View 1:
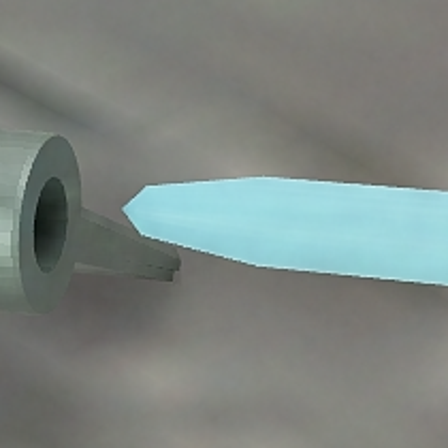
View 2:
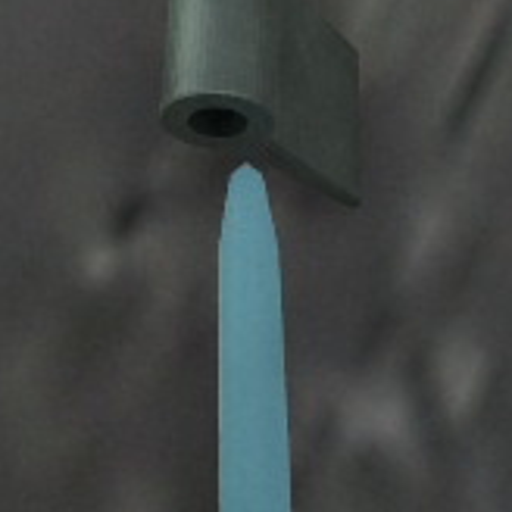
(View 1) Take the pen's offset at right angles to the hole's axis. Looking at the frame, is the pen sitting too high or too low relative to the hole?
Too high

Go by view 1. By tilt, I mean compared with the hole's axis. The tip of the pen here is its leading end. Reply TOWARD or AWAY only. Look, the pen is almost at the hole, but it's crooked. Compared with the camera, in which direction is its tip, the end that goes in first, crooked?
TOWARD

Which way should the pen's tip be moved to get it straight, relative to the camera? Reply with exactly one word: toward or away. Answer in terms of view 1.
away

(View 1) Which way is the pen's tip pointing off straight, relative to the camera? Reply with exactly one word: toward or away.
toward

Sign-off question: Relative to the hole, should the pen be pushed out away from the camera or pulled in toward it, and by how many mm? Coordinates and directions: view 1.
In toward the camera, 3.9 mm

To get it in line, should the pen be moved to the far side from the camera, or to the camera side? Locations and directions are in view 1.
To the camera side, 3.9 mm.

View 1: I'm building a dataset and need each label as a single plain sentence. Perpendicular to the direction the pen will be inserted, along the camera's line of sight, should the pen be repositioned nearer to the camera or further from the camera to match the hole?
It should be repositioned nearer to the camera.
